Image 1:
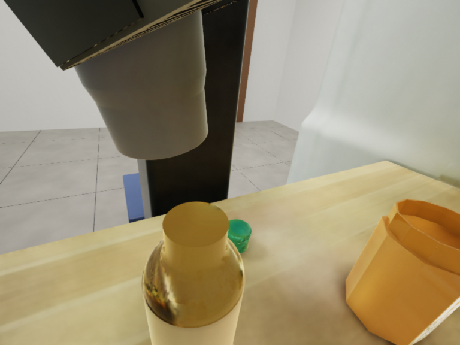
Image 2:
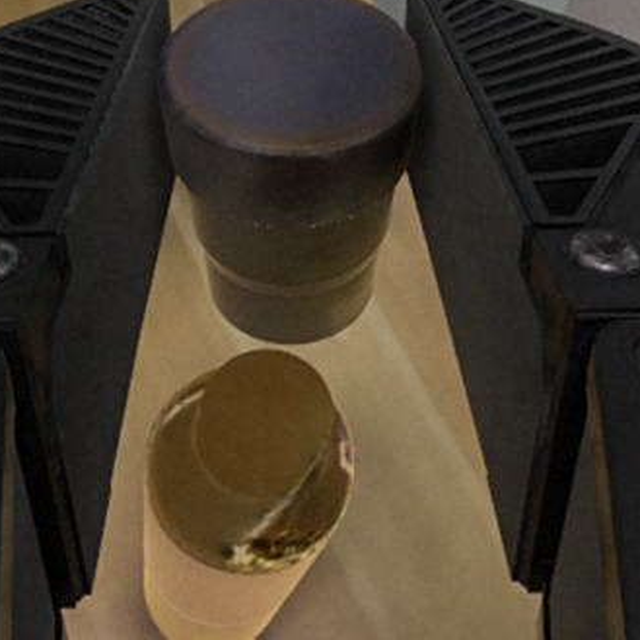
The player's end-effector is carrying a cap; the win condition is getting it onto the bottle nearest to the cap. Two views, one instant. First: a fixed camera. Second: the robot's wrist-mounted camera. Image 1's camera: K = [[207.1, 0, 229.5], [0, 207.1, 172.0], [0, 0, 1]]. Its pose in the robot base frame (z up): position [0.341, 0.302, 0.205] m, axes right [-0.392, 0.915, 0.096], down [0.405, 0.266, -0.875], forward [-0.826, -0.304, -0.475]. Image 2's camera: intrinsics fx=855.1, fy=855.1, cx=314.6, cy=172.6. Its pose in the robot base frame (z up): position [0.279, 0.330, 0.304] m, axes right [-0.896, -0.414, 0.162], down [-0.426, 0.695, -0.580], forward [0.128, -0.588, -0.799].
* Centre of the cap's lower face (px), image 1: (163, 135)
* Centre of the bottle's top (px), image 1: (196, 221)
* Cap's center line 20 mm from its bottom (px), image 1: (145, 60)
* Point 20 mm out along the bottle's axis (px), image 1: (197, 175)
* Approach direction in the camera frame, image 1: [-0.10, 0.87, 0.47]
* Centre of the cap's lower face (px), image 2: (291, 275)
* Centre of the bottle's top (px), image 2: (267, 411)
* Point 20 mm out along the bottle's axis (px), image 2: (281, 368)
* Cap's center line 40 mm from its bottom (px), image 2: (287, 87)
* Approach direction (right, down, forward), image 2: [-0.16, 0.58, 0.80]
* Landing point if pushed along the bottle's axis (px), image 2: (267, 359)
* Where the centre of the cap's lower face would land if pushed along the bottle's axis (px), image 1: (168, 220)

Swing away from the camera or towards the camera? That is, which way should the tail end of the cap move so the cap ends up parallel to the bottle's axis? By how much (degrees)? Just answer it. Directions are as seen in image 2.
Towards, 5 deg

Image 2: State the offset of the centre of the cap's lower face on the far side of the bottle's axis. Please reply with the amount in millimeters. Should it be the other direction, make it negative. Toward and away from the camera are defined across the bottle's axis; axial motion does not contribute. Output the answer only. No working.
10

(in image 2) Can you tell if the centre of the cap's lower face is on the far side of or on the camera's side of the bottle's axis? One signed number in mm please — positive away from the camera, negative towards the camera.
10

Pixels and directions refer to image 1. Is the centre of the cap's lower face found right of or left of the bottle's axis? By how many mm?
Left, 10 mm

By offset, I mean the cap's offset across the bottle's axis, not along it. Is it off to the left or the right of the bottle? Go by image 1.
left
